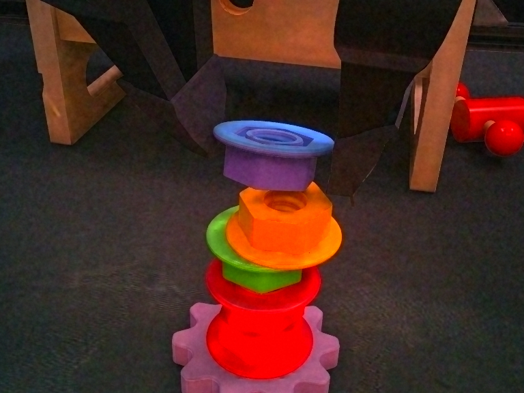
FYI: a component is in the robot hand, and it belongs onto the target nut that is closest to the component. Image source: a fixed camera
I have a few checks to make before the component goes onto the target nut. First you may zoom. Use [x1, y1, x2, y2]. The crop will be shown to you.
[140, 90, 370, 320]
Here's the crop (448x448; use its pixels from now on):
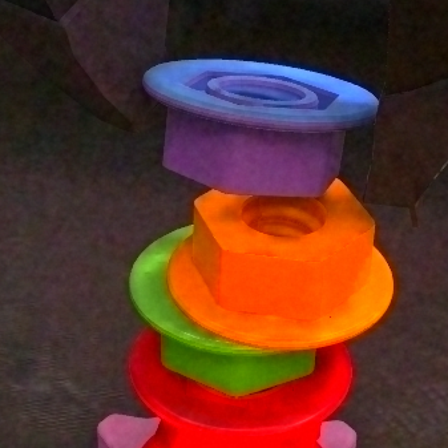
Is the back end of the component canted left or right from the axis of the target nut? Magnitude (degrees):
Right, 4°
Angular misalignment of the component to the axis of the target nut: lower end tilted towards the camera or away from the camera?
Towards
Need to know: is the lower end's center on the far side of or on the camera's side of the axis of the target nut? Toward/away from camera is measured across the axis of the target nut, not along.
Far side
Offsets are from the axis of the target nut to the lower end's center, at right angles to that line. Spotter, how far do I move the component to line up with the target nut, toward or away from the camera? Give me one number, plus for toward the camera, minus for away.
+4.0 mm
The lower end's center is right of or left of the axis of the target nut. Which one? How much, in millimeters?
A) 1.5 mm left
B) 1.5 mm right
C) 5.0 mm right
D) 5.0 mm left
D
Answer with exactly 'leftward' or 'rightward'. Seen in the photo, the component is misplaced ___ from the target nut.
leftward
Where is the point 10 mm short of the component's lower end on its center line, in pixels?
(260, 104)
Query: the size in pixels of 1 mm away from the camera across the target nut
3.6
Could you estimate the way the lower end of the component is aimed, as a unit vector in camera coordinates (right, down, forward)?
[-0.12, 0.94, 0.32]
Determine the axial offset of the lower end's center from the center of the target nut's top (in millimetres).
4.4 mm
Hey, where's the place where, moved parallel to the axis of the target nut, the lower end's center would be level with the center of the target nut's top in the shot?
(250, 195)
